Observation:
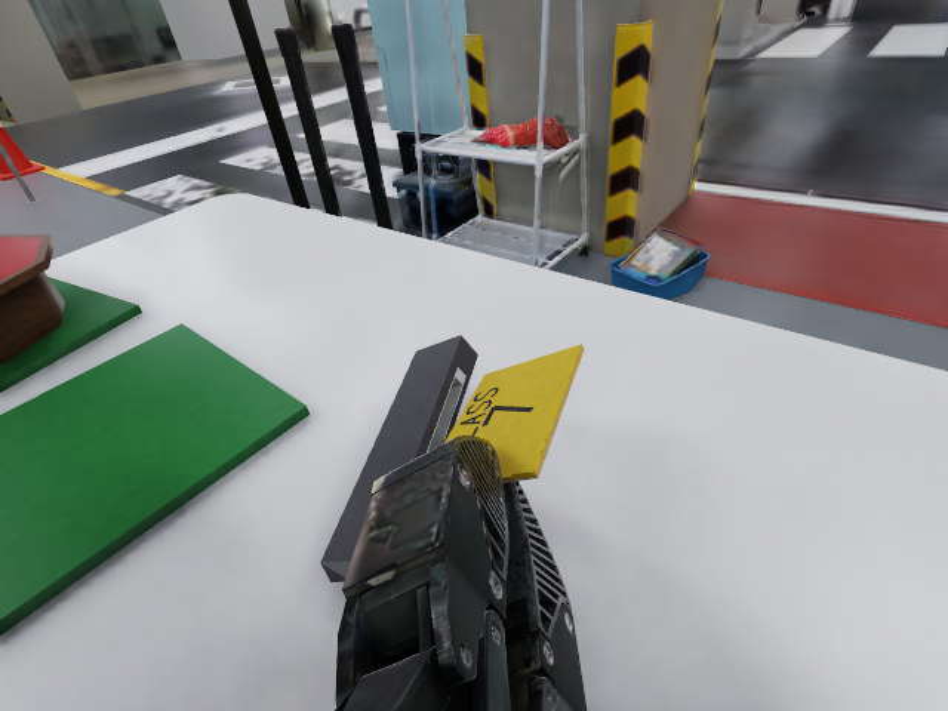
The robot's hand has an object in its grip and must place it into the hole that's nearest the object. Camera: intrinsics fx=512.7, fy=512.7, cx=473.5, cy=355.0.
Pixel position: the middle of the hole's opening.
(434, 448)
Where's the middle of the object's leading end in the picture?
(456, 427)
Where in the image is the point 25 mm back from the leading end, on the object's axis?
(506, 415)
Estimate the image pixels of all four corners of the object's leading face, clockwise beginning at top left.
(484, 374), (487, 379), (419, 497), (415, 491)
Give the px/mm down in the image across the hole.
2.4
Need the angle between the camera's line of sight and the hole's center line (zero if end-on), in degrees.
48
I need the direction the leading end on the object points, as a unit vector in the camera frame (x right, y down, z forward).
[-0.78, 0.27, 0.57]
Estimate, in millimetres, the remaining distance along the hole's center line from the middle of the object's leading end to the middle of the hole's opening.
11 mm
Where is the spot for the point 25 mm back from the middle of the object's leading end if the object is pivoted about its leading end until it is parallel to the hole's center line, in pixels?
(505, 416)
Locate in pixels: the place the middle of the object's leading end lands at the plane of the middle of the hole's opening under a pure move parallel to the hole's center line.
(437, 432)
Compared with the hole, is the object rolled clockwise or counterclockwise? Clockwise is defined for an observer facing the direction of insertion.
clockwise
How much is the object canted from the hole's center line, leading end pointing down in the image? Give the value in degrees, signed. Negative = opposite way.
1
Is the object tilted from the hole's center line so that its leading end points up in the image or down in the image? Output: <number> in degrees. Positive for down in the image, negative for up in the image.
1
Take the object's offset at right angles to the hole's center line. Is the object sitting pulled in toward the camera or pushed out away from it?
Pushed out away from the camera, 3 mm.
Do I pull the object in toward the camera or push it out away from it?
Pull it in toward the camera, 3 mm.
